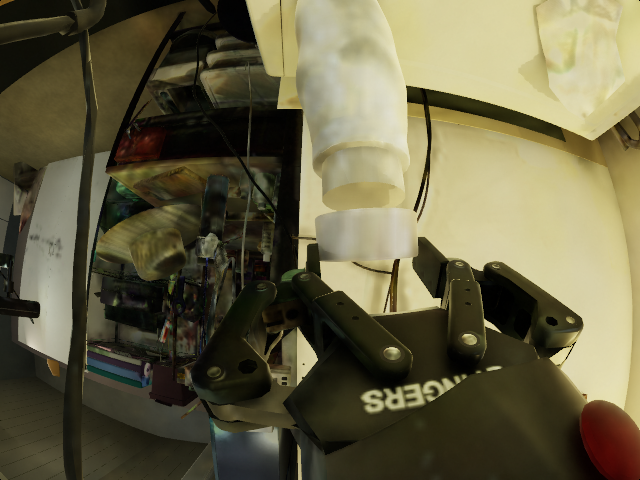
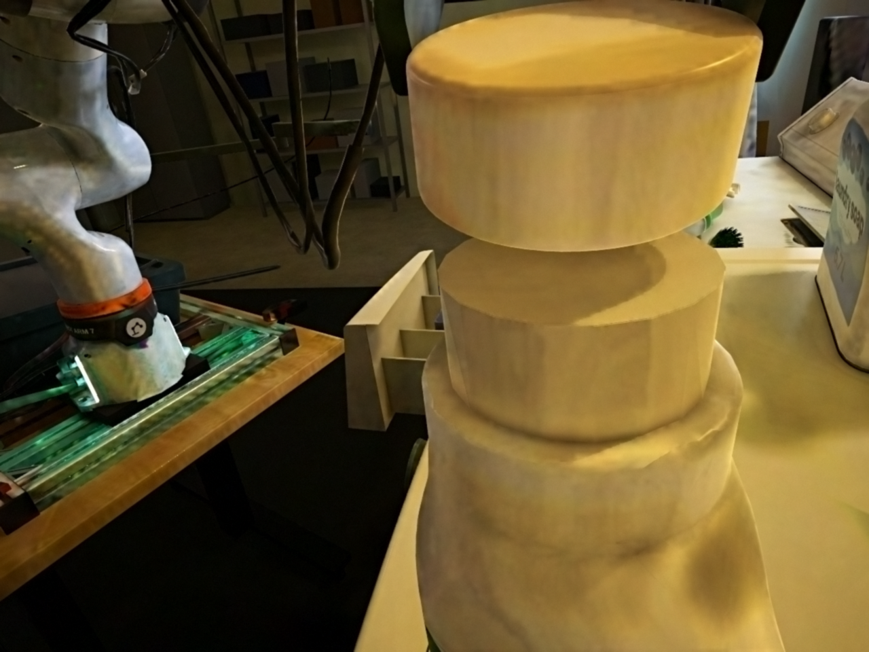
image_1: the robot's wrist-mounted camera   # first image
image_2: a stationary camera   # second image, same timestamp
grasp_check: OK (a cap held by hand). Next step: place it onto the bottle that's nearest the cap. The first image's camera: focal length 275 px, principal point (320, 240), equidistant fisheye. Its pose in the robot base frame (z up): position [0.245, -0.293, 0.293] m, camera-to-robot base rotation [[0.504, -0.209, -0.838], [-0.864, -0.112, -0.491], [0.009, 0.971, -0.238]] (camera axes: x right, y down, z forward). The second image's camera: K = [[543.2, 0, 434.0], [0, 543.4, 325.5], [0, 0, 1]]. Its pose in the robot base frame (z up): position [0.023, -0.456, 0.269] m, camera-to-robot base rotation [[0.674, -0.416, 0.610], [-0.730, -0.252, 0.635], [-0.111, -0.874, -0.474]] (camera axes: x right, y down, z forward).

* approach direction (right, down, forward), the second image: [0.11, 0.87, 0.47]
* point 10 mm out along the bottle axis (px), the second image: (573, 211)
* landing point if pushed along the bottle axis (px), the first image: (364, 193)
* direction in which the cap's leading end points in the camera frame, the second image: [0.11, 0.76, 0.64]
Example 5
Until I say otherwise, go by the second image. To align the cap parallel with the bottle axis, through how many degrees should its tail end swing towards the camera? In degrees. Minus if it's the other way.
-11.3
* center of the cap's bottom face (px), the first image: (365, 215)
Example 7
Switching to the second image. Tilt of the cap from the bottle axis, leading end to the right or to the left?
left
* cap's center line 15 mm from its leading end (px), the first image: (367, 239)
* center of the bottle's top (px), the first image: (364, 199)
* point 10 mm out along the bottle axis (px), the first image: (365, 214)
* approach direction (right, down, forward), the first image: [-0.01, -0.97, 0.24]
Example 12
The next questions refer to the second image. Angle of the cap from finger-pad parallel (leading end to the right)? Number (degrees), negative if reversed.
0.5
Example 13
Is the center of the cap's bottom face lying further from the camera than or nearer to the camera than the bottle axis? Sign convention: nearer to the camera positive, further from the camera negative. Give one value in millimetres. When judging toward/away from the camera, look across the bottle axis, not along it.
-11.0
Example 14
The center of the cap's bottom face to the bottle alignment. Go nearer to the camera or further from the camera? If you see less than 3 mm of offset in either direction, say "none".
nearer
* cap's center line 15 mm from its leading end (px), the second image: (568, 101)
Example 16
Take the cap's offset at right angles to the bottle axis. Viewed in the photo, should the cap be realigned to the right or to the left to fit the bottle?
Right
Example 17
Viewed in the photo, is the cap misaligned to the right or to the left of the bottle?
Left
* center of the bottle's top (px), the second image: (573, 259)
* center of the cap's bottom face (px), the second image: (565, 174)
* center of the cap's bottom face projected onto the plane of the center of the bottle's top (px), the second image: (565, 240)
